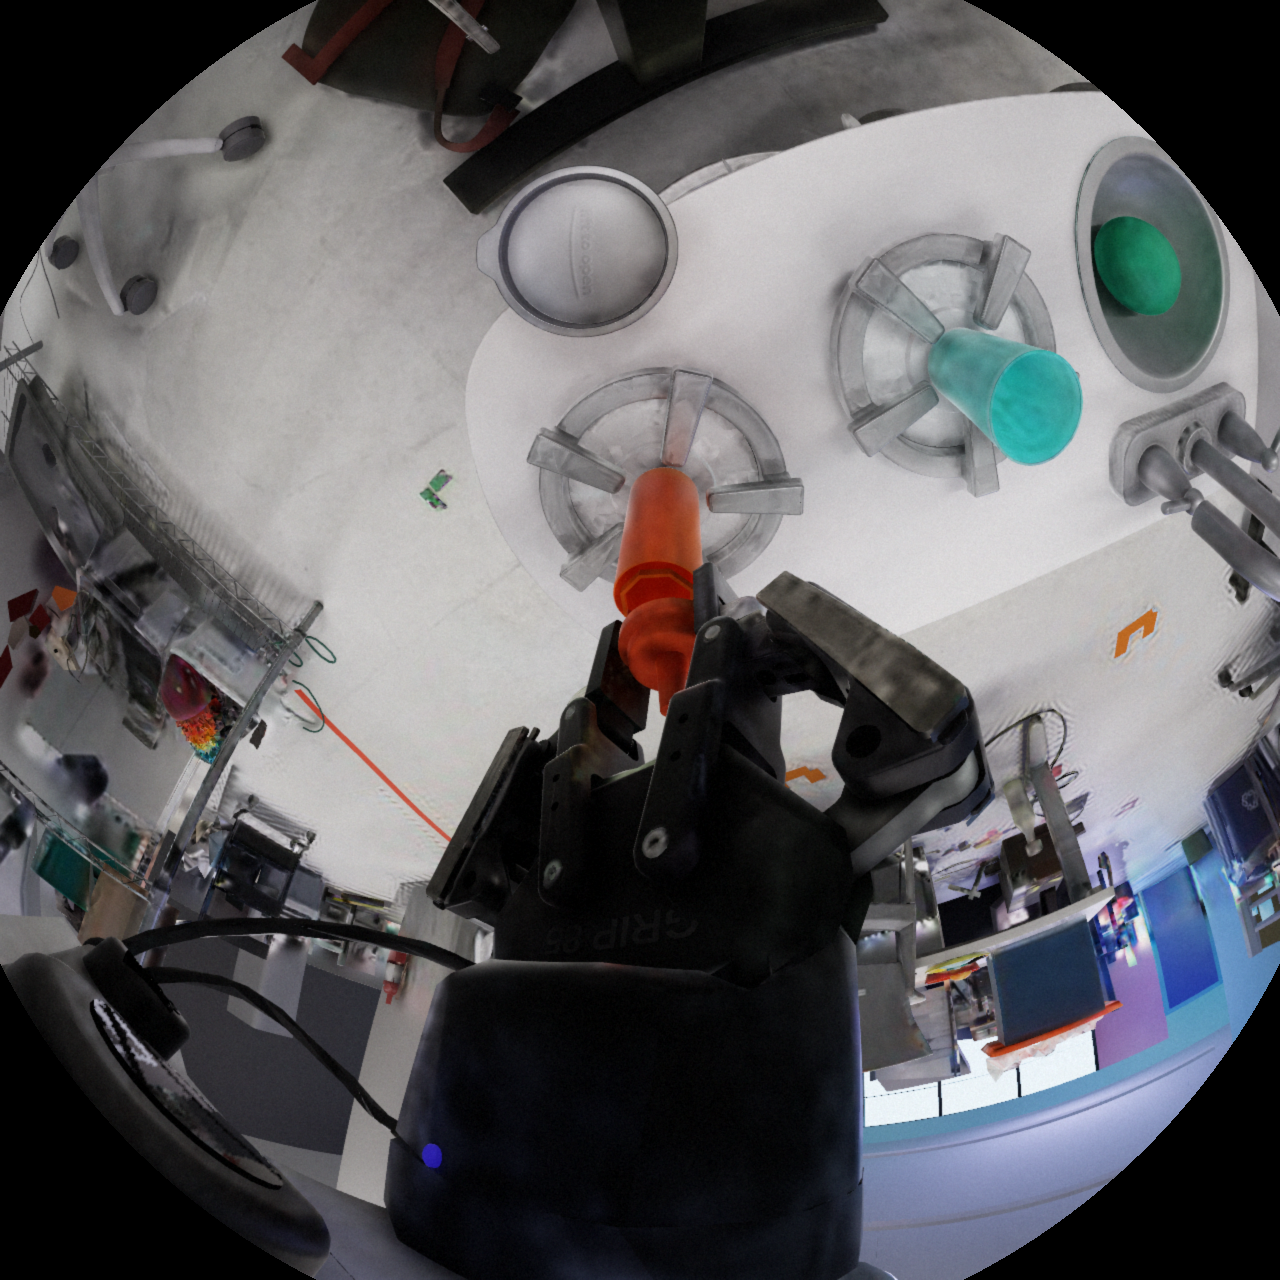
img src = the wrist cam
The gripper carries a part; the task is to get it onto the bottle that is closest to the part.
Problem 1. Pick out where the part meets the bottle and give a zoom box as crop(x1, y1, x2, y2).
crop(530, 450, 830, 750)
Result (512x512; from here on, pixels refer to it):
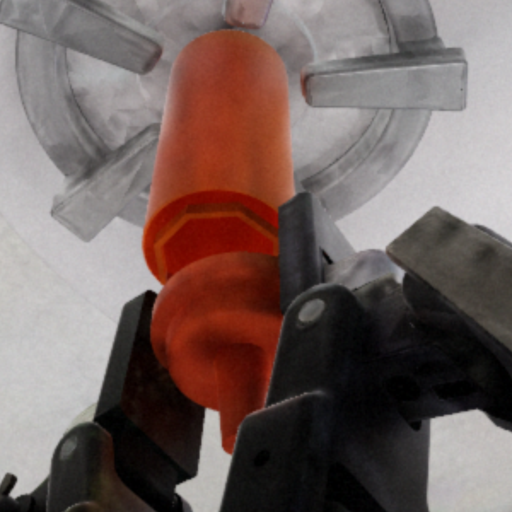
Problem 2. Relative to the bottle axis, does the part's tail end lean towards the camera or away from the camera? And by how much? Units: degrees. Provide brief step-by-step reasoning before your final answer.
If it were straight, the part would be seen about 44° from end-on
It's seen about 41° from end-on
Its tail end leans 44 - 41 = 3° towards the camera, so its leading end points away from the camera
Final answer: towards, 3°
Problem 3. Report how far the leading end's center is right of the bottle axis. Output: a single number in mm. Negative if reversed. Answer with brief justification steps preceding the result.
Leading end at (243, 322), bottle at (218, 262)
Gap along the axis ≈ 27.0 mm
Pushed straight on, it lands at (244, 236)
Its miss has a component of 25.1 px right
Scale that way ≈ 4.54 px/mm
Offset = 25.1 / 4.54 = 5.5 mm
Final answer: 5.5
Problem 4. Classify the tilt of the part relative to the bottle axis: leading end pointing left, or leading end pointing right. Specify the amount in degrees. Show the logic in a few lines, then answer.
Leading end at (243, 322)
20 mm back along its center line: (242, 396)
If it were straight, that would be at (241, 400)
The difference has a component of 0.2 px right
At about 5.66 px/mm, that's 0.2 / 5.66 = 0.0 mm
Its tail end leans asin(0.0 / 20) = 0° that way
Final answer: 0°
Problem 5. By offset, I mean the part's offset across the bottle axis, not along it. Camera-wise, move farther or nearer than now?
Farther
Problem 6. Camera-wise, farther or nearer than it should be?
Nearer
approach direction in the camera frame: [0.06, -0.69, 0.72]
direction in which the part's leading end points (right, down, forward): [0.06, -0.65, 0.76]
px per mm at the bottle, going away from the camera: 3.4
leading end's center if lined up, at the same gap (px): (214, 348)
